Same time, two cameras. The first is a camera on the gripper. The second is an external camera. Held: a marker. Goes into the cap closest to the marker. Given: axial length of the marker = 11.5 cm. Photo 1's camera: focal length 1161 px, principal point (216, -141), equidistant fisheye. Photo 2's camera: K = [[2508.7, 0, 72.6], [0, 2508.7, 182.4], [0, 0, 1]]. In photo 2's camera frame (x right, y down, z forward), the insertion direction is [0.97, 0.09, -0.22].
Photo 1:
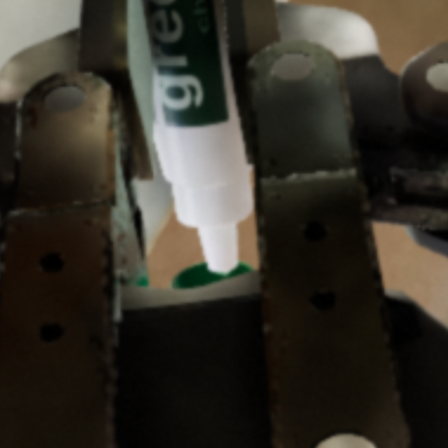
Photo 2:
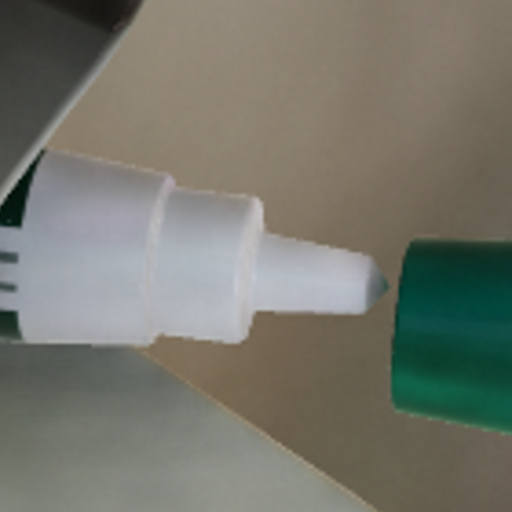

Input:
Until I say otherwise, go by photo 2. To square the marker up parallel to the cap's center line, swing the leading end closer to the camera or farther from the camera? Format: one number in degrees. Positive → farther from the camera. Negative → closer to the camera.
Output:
-1
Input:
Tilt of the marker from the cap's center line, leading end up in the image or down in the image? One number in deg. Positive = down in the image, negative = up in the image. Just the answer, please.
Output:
+1
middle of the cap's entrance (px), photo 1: (213, 277)
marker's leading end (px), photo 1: (224, 275)
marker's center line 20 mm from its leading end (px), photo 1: (209, 170)
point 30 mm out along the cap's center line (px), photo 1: (191, 117)
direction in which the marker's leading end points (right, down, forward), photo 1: [0.12, 0.99, 0.11]
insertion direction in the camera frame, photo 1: [0.12, 0.99, 0.08]
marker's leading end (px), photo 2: (390, 287)
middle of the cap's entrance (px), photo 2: (401, 324)
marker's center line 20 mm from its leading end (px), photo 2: (163, 259)
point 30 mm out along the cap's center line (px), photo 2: (63, 288)
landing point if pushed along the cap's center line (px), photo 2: (404, 288)
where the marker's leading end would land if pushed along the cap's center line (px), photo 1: (225, 281)
